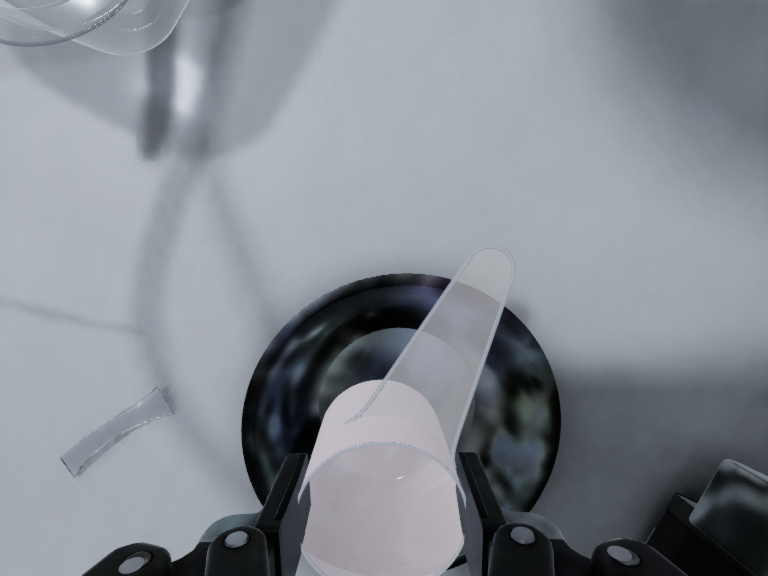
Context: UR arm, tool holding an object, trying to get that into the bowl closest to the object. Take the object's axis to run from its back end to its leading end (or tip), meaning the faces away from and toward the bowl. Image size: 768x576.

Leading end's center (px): (380, 431)
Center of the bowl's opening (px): (405, 432)
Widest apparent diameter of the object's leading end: 114 px
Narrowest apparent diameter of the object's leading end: 104 px
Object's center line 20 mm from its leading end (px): (380, 462)
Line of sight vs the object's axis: 29 degrees
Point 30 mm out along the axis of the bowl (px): (415, 472)
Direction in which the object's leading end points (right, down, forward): [-0.01, -0.21, 0.98]
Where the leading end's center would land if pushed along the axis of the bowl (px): (378, 416)
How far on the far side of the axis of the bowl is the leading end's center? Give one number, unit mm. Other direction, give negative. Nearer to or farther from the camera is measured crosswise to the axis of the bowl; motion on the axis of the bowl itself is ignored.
-9.3
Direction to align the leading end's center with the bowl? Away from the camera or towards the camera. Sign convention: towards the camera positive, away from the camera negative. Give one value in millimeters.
-9.3
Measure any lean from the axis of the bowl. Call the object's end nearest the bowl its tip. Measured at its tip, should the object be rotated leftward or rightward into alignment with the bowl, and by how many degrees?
Leftward, 4°
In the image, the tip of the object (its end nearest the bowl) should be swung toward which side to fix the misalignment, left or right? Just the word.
left
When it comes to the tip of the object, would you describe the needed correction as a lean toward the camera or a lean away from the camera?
Away
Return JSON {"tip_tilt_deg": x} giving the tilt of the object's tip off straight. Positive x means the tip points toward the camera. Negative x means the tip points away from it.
{"tip_tilt_deg": 3}
